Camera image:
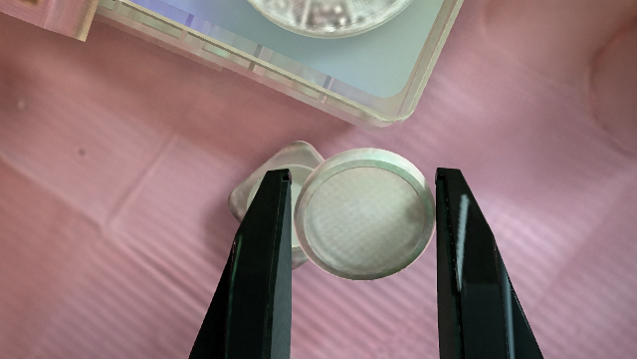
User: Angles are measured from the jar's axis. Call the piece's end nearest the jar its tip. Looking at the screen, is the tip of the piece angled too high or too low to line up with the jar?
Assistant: Too high
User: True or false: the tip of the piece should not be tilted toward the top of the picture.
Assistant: True
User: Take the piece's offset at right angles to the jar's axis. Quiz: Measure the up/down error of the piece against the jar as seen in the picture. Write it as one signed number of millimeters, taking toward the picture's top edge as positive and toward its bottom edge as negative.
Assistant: +3.8 mm
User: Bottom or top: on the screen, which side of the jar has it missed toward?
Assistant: top
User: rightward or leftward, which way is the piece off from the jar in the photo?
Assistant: rightward
